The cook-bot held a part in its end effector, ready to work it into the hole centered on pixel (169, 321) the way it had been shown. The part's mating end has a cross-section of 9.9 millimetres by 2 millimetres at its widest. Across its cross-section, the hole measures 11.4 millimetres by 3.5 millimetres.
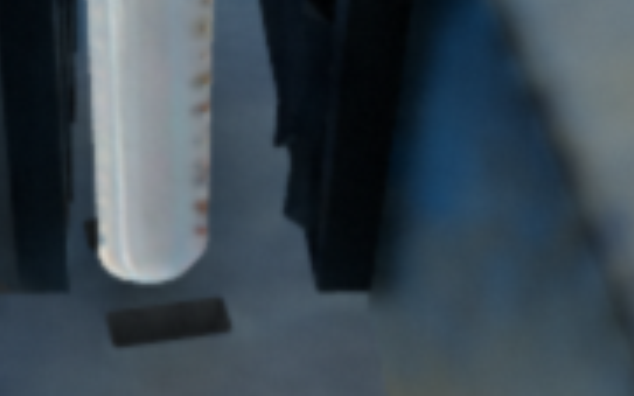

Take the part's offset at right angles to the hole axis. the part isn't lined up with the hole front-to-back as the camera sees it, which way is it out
back, away from the camera

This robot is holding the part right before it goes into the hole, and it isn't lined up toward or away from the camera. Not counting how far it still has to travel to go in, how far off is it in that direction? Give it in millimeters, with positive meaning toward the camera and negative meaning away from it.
-2.6 mm

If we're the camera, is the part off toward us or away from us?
away from us

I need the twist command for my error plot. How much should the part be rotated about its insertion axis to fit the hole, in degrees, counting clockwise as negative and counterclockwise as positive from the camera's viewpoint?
11°

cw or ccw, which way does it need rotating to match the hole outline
ccw

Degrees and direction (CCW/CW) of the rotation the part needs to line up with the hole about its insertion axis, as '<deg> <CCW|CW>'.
11 CCW

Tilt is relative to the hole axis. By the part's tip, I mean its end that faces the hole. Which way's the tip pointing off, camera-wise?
Away from the camera.

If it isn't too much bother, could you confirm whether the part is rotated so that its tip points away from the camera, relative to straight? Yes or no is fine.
Yes

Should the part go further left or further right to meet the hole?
right

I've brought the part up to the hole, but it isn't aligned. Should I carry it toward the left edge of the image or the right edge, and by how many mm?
The right edge, 2.7 mm

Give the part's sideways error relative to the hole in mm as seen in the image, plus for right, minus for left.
-2.7 mm

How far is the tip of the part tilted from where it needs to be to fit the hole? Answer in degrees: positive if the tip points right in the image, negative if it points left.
+7°
